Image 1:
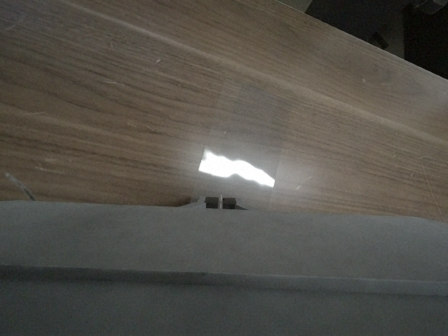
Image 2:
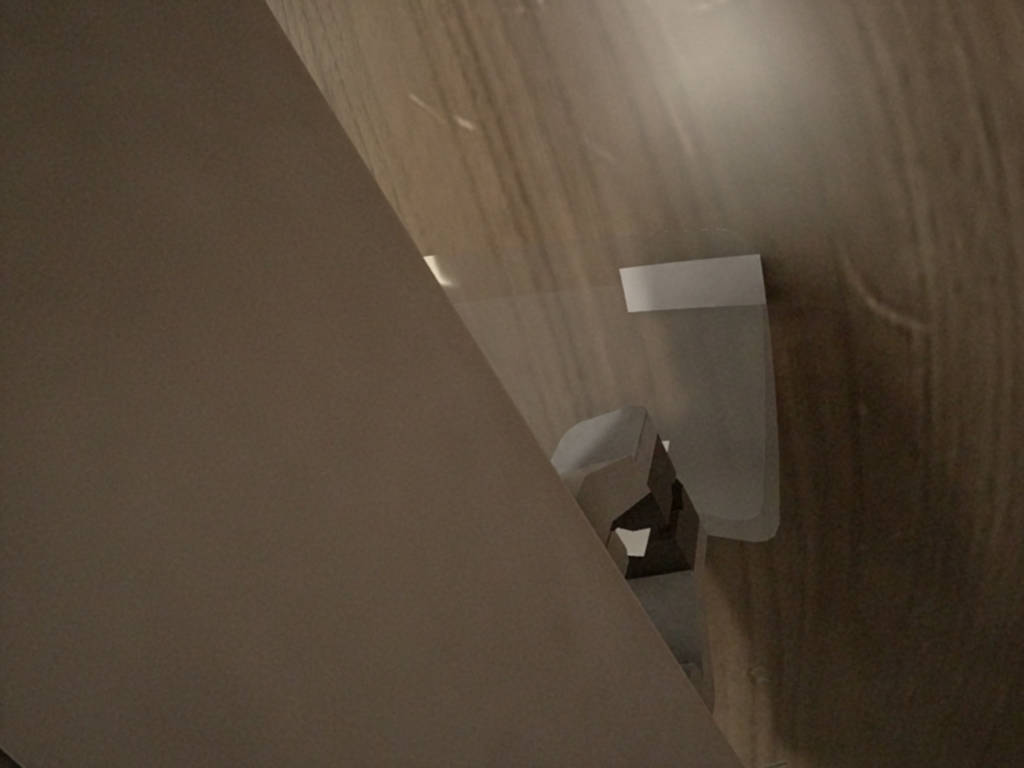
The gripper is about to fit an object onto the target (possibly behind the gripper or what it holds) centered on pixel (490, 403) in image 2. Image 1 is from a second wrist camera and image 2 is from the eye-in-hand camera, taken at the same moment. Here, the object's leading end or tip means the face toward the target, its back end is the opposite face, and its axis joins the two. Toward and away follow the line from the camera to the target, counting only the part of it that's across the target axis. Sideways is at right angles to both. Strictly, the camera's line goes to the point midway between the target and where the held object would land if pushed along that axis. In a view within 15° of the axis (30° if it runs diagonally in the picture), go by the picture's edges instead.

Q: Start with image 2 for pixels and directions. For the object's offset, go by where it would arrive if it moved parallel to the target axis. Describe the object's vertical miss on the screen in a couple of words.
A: Too far up
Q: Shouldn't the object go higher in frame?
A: No
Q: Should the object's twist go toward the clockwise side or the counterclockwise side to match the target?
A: counterclockwise
